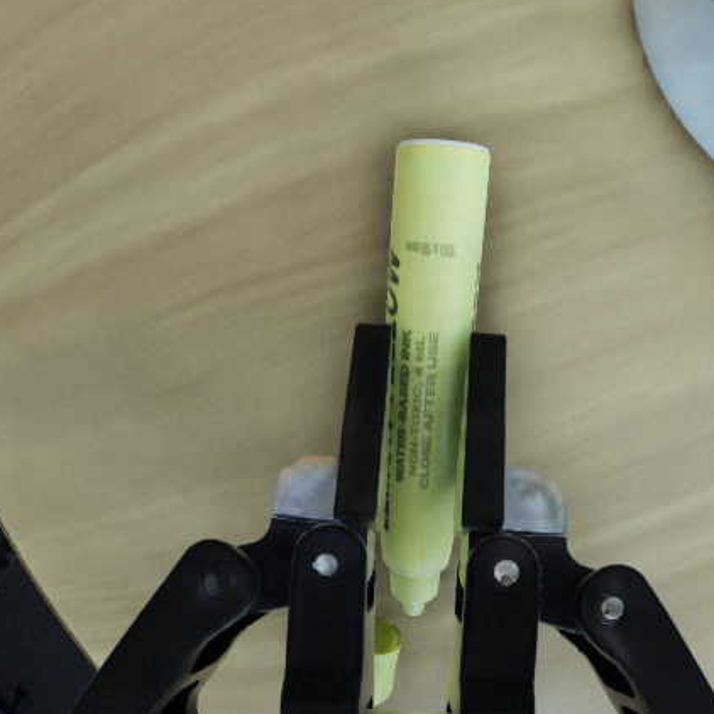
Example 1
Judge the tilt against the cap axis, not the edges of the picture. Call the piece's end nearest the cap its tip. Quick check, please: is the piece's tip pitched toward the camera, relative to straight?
No

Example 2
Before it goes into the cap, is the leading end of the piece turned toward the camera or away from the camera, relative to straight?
away

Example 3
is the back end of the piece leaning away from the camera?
no

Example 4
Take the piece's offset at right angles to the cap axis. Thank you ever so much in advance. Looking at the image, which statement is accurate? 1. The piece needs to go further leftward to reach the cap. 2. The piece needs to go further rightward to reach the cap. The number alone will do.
1

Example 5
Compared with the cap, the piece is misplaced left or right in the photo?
Right

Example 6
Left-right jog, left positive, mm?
8.4 mm

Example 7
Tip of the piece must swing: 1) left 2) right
1
